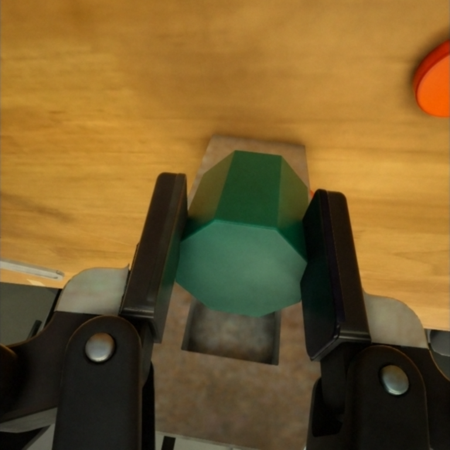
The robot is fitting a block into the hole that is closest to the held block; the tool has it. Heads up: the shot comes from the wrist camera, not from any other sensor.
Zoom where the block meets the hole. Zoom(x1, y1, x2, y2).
zoom(70, 150, 340, 420)
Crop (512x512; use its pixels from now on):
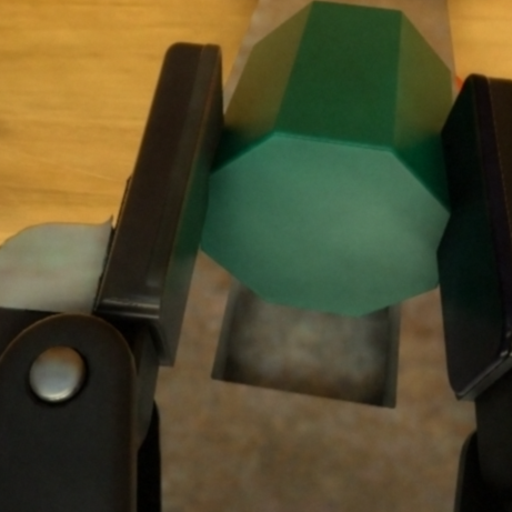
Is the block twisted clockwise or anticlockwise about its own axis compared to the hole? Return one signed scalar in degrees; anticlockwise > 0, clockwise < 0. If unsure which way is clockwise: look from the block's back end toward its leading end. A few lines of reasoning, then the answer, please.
Across its leading end, its midline runs from [278, 220] to [373, 234]
Matched to the hole, that would run from [277, 221] to [373, 234]
So it's rolled about 1° clockwise
Answer: -1
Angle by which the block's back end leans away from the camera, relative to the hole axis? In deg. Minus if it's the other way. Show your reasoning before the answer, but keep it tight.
If it were straight, the block would be seen about 25° from end-on
It's seen about 42° from end-on
Its back end leans 42 - 25 = 17° further from the camera, so its leading end points nearer to the camera
Answer: +17
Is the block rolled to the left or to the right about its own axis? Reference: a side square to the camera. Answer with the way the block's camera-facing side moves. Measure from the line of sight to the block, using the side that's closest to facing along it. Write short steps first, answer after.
Across its leading end, its midline runs from [278, 220] to [373, 234]
Square to the camera, that would run from [277, 221] to [373, 233]
So it's rolled about 2° to the left
Answer: Left
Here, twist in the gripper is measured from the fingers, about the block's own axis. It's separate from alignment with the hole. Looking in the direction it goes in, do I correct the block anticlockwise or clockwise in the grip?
anticlockwise
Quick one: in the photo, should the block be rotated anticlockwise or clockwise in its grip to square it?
It should be rotated anticlockwise in its grip.
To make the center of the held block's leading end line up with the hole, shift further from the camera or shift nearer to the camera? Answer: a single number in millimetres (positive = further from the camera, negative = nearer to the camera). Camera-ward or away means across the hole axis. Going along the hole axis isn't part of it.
-3.2
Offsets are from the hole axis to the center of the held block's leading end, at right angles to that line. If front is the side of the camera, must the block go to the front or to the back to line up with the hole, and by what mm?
To the front, 3.2 mm.
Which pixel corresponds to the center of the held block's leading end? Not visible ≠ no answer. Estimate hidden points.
[325, 227]
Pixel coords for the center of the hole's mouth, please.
[314, 301]
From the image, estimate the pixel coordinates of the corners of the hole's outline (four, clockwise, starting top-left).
[246, 210], [405, 233], [395, 409], [210, 379]
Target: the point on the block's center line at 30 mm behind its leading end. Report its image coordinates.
[340, 100]
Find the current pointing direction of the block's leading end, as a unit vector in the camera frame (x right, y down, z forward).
[-0.05, 0.77, 0.64]
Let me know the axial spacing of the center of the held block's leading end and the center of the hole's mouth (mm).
34.0 mm
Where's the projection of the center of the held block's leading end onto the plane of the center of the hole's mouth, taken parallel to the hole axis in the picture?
[316, 288]
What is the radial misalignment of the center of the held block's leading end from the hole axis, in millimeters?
3.2 mm
